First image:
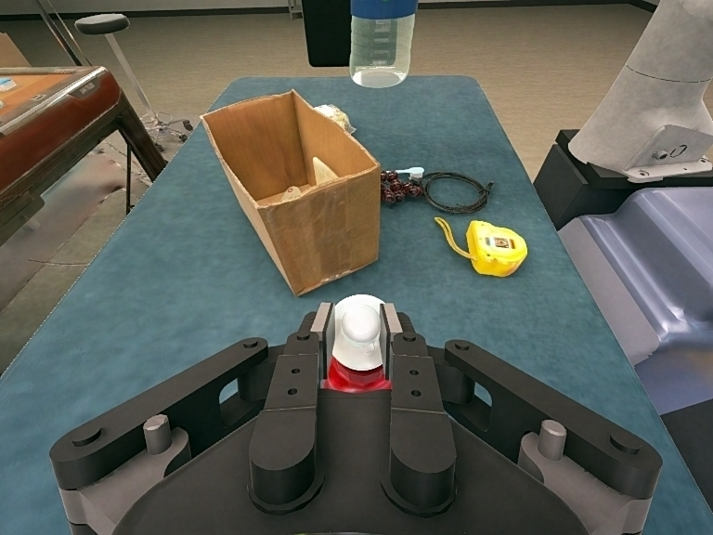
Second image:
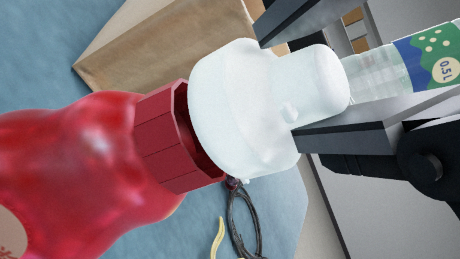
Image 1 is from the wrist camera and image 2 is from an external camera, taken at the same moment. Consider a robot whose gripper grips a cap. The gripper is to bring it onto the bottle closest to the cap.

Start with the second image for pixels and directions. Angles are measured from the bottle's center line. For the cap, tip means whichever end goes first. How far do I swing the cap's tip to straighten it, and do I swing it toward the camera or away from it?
16°, toward the camera
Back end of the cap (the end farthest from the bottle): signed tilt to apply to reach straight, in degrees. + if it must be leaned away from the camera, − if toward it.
16°
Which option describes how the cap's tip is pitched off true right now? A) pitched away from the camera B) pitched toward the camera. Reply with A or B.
A
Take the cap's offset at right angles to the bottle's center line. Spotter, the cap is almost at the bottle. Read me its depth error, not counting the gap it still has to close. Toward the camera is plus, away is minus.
-4.0 mm
